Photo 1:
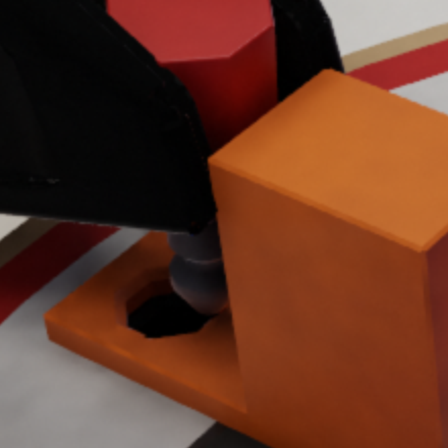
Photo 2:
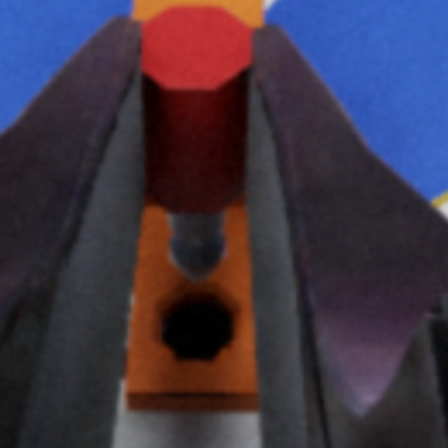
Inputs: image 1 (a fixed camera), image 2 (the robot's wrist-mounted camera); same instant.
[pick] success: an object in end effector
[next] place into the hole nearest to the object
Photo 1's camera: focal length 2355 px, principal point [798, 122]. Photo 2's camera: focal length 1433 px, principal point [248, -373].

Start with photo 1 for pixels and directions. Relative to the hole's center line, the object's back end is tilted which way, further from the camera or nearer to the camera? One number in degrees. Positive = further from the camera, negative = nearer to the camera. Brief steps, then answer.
If it were straight, the object would be seen about 49° from end-on
It's seen about 45° from end-on
Its back end leans 49 - 45 = 4° nearer to the camera, so its bottom points further from the camera
So: -4
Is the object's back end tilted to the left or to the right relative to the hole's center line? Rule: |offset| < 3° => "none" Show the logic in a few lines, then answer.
Bottom at [210, 306]
30 mm back along its center line: [190, 24]
If it were straight, that would be at [159, 10]
The difference has a component of 27.8 px to the right
At about 13.68 px/mm, that's 27.8 / 13.68 = 2.0 mm
Its back end leans asin(2.0 / 30) = 4° that way, so its bottom points to the left
So: right
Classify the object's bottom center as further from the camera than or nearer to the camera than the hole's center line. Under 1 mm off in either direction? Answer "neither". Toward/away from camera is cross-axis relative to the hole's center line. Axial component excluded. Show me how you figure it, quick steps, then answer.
Photo 1: bottom at [210, 306], hole at [171, 300]
Photo 2: bottom at [198, 274], hole at [196, 321]
Let g be the gap along the axis, d the offset away from photo 1's camera, and s the offset to the right in photo 1
s ≈ 3.0 mm
In photo 1 it looks -1.1 mm out along the axis: 0.76 g + 0.65 d - 0.01 s = -1.1
In photo 2 it looks 4.5 mm out along the axis: 0.55 g - 0.57 d + 0.61 s = 4.5
Solving: g = 1.4 mm, d = -3.3 mm
So: nearer
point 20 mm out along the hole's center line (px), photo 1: [136, 111]
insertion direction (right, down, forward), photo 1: [-0.02, 0.79, 0.61]
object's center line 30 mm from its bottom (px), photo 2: [193, 55]
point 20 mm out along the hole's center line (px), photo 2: [191, 196]
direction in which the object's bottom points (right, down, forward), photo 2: [0.00, 0.91, 0.42]
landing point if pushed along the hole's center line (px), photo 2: [198, 283]
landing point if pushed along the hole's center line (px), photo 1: [212, 319]
